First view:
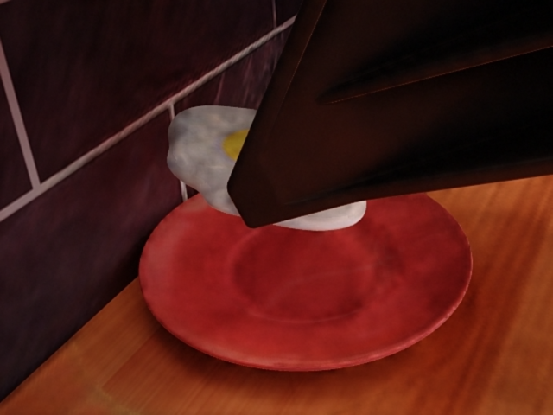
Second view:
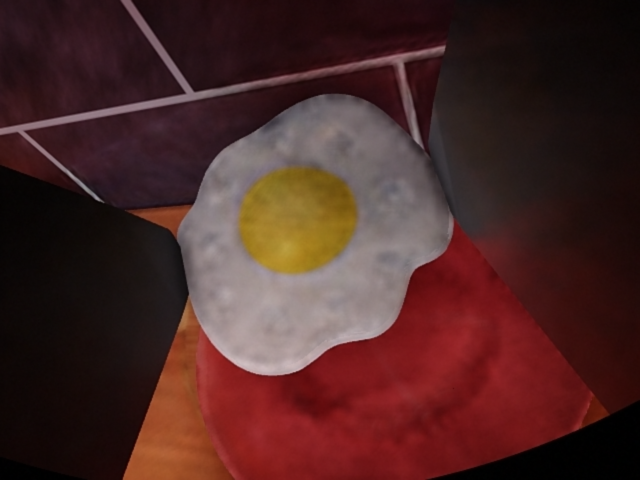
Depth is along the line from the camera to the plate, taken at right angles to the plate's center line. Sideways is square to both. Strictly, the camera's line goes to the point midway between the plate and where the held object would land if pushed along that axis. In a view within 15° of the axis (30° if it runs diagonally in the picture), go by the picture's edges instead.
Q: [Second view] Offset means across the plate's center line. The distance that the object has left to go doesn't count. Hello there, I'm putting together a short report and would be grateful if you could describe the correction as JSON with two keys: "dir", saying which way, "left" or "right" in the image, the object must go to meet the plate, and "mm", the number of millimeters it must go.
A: {"dir": "right", "mm": 3.9}
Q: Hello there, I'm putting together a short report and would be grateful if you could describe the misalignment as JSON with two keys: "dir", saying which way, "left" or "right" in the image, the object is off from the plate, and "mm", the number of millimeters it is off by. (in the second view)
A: {"dir": "left", "mm": 3.9}
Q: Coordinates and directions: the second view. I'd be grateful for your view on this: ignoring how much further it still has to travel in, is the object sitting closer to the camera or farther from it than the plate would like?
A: farther
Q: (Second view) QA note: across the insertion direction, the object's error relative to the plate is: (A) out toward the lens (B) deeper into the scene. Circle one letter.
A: B
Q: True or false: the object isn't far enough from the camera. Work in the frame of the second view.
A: False
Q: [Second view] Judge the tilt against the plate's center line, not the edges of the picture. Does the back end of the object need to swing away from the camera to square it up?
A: Yes
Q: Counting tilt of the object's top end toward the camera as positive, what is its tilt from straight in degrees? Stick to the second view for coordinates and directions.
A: 16.6°
